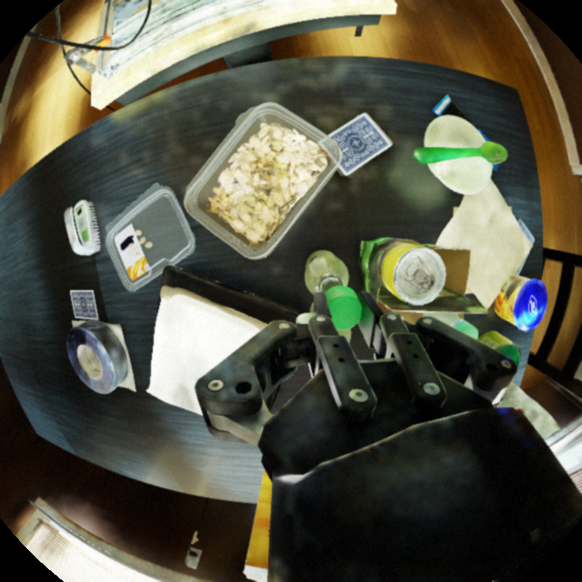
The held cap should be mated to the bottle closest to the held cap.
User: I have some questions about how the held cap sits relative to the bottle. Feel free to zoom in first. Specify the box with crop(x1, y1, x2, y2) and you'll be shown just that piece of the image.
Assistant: crop(290, 250, 390, 350)
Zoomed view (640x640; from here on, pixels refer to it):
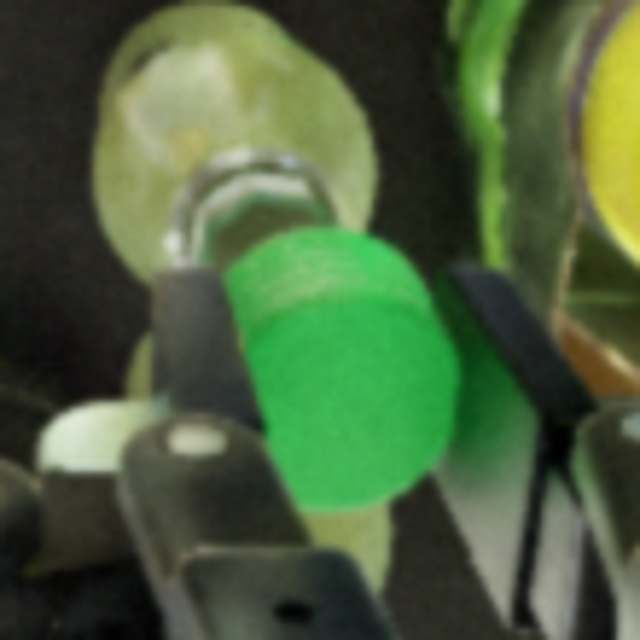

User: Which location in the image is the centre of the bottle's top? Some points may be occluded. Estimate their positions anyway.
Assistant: [271, 267]

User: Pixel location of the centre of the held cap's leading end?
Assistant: [313, 331]

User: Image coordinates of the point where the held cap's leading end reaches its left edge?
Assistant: [197, 333]

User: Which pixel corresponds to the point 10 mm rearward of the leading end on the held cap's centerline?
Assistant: [329, 372]

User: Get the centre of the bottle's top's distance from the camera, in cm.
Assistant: 21.1 cm

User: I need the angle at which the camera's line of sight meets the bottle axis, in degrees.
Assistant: 14

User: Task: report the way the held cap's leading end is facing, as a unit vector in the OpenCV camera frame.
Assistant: [0.00, -0.39, 0.92]

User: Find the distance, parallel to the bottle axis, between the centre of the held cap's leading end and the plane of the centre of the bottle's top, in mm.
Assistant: Hard to tell from nearly end-on: about 25 to 47 mm. A look from the side would help.

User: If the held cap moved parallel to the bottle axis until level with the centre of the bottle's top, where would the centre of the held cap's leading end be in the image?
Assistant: [283, 261]

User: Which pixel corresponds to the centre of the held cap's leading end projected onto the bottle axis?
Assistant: [299, 337]

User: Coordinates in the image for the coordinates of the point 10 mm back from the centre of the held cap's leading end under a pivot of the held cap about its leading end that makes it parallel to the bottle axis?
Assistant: [324, 357]

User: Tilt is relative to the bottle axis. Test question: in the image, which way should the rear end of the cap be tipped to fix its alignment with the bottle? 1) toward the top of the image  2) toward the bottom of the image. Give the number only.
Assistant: 1

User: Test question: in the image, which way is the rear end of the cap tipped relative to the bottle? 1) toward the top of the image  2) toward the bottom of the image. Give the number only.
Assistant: 2
